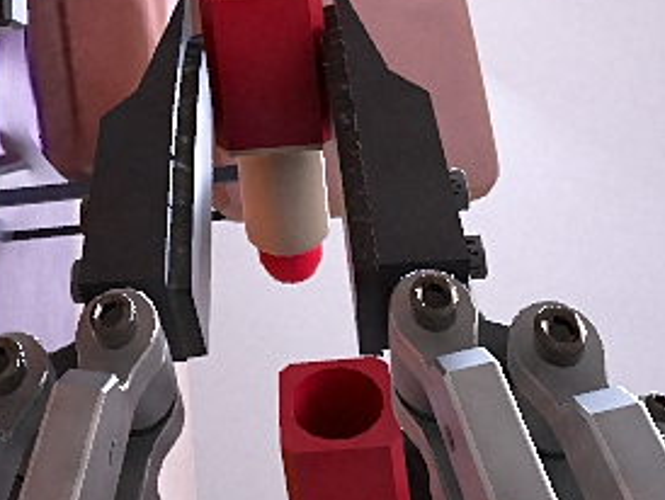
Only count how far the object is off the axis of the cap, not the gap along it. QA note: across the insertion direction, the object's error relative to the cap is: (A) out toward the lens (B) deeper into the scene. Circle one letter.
B

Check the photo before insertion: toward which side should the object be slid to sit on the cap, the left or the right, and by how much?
The right, 4.5 mm

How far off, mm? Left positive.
4.5 mm

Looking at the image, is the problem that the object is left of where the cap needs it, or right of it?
It's left of it.

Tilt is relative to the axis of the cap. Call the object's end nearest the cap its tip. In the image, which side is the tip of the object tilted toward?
Left
